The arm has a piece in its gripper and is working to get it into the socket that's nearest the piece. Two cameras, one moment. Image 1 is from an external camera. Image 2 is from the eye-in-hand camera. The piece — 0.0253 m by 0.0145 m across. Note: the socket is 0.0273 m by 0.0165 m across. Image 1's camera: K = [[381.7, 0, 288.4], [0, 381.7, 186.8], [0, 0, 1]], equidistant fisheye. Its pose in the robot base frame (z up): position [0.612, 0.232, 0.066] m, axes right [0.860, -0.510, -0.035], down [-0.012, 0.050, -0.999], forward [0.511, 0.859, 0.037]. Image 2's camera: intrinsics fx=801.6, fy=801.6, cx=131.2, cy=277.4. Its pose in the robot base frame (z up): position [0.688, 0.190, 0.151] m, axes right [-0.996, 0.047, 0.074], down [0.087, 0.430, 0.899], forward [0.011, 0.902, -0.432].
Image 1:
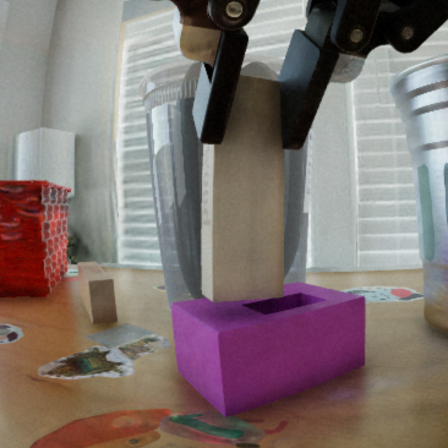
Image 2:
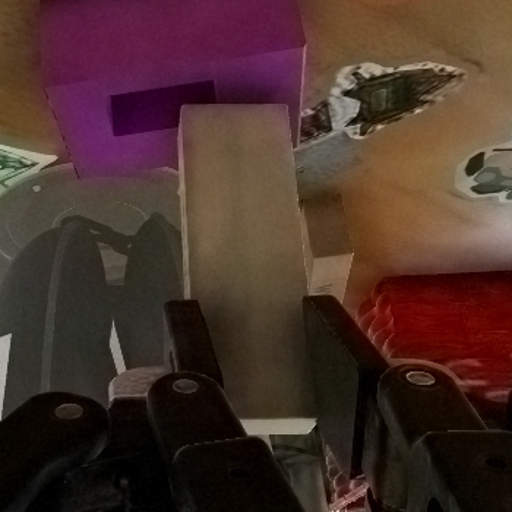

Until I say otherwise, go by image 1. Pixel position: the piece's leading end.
(242, 296)
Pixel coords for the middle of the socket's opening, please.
(284, 302)
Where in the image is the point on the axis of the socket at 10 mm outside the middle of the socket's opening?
(283, 276)
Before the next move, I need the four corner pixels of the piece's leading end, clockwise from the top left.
(201, 294), (267, 290), (284, 297), (212, 303)
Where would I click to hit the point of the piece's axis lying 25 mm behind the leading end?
(242, 224)
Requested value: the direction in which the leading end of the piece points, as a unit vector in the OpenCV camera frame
[0.00, 1.00, -0.09]
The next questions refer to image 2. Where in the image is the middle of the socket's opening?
(163, 109)
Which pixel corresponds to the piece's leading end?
(230, 121)
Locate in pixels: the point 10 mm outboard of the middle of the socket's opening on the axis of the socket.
(166, 142)
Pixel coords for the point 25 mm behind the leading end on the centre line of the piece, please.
(237, 210)
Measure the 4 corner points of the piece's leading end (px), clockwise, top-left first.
(181, 103), (287, 102), (277, 137), (177, 138)
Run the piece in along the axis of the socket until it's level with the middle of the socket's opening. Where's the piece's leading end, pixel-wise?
(228, 105)
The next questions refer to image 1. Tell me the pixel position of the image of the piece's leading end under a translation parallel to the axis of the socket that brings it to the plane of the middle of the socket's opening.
(242, 309)
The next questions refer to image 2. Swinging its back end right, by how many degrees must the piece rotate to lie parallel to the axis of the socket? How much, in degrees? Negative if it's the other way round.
3.6
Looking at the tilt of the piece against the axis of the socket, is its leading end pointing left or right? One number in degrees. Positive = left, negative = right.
-3.6
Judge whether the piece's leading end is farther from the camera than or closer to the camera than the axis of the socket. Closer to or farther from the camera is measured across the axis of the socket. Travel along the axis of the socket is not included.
farther
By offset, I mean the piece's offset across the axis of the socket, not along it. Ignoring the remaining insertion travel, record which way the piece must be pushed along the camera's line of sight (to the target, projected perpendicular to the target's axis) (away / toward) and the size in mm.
Toward, 3 mm
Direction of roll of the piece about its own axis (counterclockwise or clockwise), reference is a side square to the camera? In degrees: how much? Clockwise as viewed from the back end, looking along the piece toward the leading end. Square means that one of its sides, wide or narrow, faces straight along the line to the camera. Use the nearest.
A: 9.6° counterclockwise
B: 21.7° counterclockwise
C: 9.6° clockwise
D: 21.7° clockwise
C
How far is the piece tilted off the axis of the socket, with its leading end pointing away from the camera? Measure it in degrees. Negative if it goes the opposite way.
-1.2
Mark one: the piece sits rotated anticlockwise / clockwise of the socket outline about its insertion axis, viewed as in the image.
clockwise
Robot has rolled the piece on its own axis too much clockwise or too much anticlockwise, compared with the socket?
clockwise
